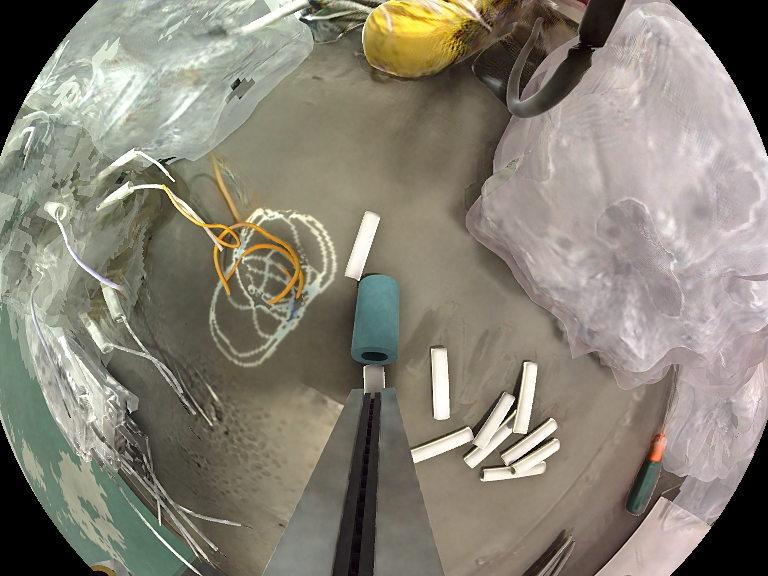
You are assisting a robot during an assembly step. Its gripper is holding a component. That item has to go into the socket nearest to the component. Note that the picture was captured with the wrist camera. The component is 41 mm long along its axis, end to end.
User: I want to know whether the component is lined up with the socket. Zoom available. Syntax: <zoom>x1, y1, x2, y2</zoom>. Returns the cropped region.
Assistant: <zoom>330, 320, 430, 420</zoom>
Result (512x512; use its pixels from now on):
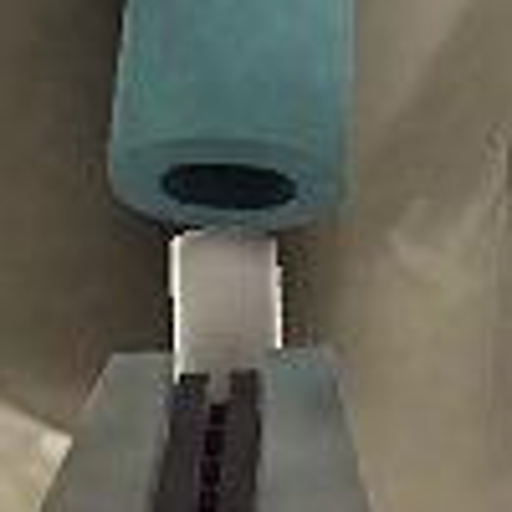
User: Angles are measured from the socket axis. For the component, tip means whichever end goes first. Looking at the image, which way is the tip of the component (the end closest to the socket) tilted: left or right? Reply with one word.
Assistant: left
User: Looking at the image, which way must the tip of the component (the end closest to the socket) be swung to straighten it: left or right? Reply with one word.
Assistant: right
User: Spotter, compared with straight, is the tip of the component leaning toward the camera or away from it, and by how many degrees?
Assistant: Toward the camera, 5.8°
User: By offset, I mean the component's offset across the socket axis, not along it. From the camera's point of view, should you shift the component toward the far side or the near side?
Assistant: The near side
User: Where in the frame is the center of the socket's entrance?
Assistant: [227, 187]
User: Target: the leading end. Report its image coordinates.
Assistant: [223, 237]
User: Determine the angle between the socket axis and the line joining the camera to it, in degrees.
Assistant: 66.6 degrees
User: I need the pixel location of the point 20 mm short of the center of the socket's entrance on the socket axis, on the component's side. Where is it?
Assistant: [211, 443]
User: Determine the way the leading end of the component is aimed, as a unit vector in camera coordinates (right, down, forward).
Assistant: [-0.05, -0.85, 0.52]
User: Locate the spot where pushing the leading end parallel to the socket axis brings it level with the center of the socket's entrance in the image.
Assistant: [226, 195]
